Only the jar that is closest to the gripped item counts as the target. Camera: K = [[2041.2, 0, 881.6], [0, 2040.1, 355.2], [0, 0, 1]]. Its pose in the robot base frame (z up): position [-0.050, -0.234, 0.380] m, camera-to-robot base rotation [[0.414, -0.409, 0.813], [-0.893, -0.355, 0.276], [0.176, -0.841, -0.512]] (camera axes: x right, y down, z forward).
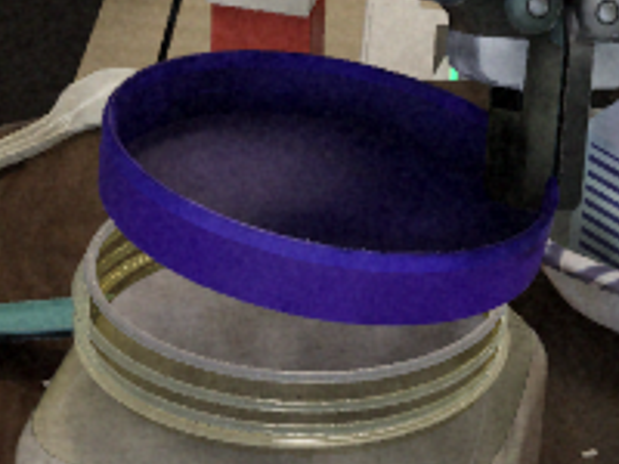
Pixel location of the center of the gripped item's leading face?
(326, 216)

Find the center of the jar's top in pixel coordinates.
(303, 262)

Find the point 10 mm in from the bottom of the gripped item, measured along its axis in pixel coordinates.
(334, 175)

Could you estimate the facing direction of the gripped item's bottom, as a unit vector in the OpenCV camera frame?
[-0.28, 0.84, 0.46]

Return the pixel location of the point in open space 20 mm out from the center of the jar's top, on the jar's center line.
(306, 179)

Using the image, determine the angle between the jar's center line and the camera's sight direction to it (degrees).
60 degrees

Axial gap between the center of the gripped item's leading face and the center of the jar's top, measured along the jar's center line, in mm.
7.4 mm

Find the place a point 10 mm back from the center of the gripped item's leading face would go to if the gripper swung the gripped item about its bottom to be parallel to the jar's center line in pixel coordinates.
(328, 175)

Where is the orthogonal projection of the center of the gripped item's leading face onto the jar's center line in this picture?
(304, 232)

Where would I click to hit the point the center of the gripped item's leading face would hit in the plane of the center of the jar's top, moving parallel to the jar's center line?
(325, 246)

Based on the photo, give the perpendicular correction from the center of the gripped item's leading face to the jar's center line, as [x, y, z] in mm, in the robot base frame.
[-8.6, -0.9, 0.0]

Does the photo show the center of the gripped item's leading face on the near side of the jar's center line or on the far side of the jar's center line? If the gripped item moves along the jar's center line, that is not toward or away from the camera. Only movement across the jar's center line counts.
far side

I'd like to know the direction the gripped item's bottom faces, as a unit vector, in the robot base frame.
[-0.09, 0.08, -0.99]

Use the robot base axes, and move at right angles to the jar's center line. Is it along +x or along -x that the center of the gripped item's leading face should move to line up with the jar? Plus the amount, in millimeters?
-x, 8.6 mm
